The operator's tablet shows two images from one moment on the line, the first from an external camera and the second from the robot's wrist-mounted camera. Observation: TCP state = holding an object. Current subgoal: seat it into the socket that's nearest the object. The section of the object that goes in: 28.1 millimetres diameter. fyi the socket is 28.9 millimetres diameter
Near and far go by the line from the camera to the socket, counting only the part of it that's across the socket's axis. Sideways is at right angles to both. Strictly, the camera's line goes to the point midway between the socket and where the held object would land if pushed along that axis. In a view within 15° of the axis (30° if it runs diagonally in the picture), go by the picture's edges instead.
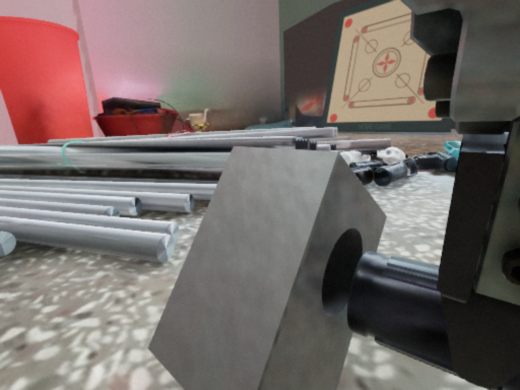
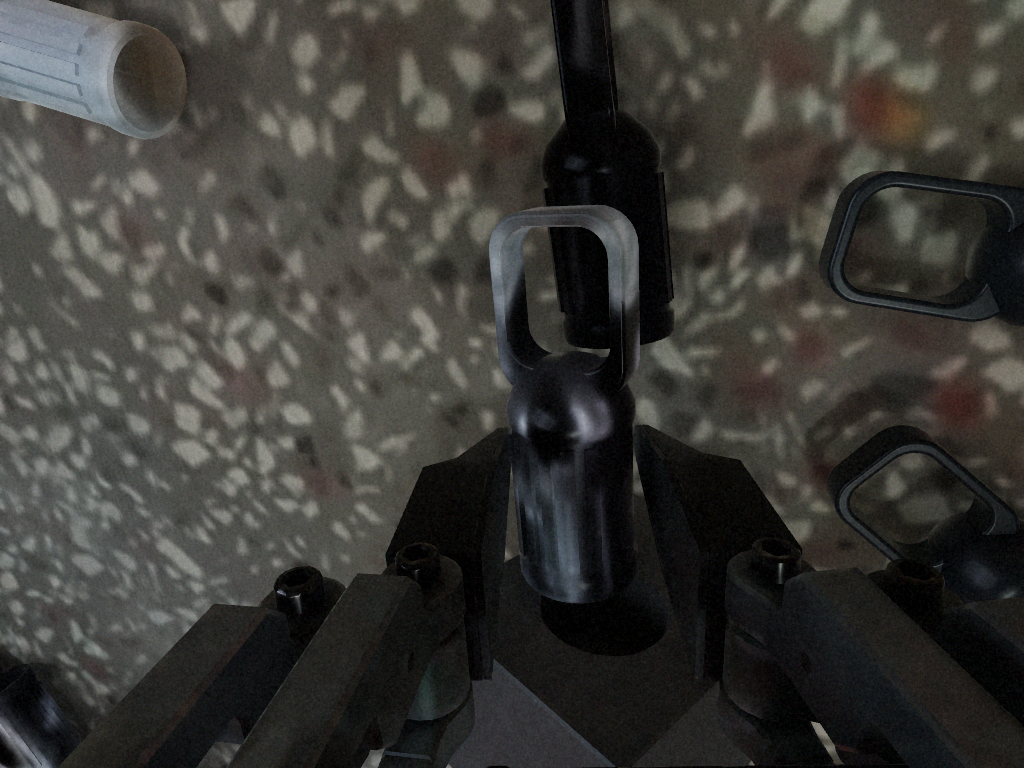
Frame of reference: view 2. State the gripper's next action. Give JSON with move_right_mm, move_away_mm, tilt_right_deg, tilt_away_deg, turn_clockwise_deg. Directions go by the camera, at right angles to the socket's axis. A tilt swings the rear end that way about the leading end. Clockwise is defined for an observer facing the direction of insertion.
{"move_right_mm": 6.3, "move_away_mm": -9.6, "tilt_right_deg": 5, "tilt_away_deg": 1, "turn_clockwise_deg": 0}
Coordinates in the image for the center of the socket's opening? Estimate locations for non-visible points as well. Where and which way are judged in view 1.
[344, 271]
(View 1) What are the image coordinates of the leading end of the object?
[361, 290]
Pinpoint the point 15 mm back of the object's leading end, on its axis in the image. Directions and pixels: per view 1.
[410, 305]
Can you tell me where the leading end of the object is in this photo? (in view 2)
[578, 564]
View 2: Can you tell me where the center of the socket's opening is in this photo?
[603, 606]
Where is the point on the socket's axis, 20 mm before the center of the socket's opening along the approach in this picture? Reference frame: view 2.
[610, 529]
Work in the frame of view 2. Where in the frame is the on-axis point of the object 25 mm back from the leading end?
[574, 471]
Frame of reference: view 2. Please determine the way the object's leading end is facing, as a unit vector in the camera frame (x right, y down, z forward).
[0.08, 0.94, 0.35]
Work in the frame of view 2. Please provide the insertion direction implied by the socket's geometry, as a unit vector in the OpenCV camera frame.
[-0.02, 0.94, 0.35]
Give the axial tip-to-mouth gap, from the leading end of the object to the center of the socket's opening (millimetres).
3
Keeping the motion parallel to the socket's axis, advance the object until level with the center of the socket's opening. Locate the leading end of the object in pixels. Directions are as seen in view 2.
[578, 576]
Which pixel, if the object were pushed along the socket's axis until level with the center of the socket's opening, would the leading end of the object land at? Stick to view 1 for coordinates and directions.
[352, 286]
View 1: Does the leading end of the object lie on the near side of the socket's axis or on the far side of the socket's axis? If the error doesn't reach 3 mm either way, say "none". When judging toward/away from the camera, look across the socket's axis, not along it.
Far side
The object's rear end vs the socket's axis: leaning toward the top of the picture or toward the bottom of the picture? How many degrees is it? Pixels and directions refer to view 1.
4° up
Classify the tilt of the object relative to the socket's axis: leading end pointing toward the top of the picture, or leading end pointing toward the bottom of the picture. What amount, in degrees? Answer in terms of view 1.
4° down
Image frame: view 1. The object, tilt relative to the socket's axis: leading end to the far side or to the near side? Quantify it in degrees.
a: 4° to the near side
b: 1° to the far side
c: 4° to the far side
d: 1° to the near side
a
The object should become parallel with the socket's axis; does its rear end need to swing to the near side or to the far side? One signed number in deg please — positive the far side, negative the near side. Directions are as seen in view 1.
-4
